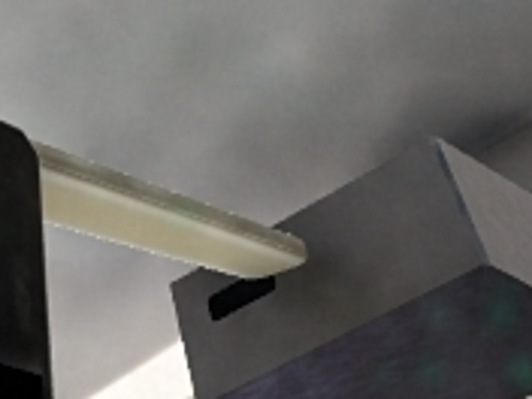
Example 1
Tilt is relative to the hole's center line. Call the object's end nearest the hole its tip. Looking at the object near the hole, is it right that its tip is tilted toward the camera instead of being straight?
No
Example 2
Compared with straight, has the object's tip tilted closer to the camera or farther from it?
Farther from the camera.
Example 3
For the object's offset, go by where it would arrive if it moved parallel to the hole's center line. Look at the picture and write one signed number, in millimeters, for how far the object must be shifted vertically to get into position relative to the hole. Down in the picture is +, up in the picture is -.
+5.5 mm
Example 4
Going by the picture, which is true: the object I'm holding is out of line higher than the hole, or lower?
higher
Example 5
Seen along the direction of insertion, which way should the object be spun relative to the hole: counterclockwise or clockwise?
It should be spun counterclockwise.
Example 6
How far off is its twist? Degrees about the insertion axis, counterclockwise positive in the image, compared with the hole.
-6
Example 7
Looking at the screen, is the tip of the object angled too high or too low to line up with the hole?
Too high
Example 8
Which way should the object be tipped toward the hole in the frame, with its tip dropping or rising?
dropping
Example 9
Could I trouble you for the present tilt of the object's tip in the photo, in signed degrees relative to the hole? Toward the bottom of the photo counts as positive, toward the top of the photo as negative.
-4°
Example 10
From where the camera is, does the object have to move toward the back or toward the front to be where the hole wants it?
back
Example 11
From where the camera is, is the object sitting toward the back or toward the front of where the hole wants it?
front
